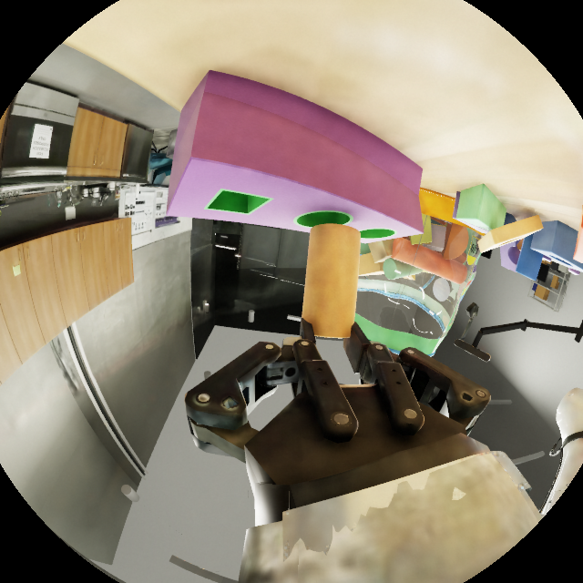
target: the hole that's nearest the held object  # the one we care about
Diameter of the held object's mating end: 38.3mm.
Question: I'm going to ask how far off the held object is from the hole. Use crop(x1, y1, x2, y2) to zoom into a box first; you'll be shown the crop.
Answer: crop(250, 170, 460, 380)
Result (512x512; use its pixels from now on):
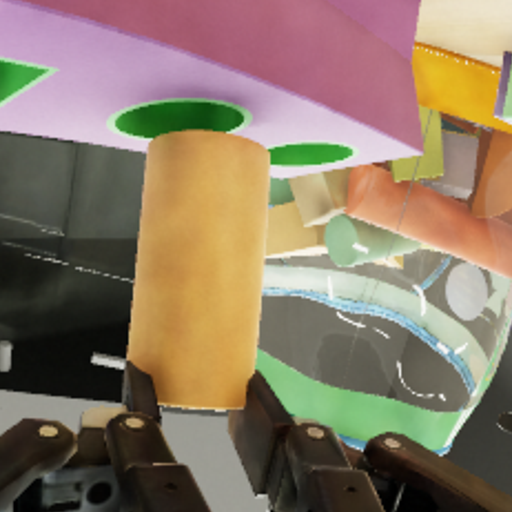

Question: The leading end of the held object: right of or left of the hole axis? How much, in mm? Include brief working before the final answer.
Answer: Leading end at (209, 150), hole at (179, 122)
Gap along the axis ≈ 9.8 mm
Pushed straight in, it lands at (207, 119)
Its miss has a component of 27.5 px right
Scale that way ≈ 3.2 px/mm
Offset = 27.5 / 3.2 = 8.6 mm
Answer: Right, 8.6 mm

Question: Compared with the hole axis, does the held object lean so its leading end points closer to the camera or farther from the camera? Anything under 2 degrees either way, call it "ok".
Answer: Farther

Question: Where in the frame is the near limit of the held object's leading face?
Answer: (209, 129)

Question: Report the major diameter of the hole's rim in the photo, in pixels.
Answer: 129 px

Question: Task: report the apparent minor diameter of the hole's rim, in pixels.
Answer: 38 px

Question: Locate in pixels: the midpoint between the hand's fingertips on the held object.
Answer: (189, 392)

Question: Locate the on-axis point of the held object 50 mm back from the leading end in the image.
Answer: (197, 313)

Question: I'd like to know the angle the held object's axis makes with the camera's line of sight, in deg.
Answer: 73 degrees

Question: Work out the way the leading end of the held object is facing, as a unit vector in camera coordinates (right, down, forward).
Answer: [0.09, -1.00, 0.03]

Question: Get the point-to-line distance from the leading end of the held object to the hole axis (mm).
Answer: 8.8 mm
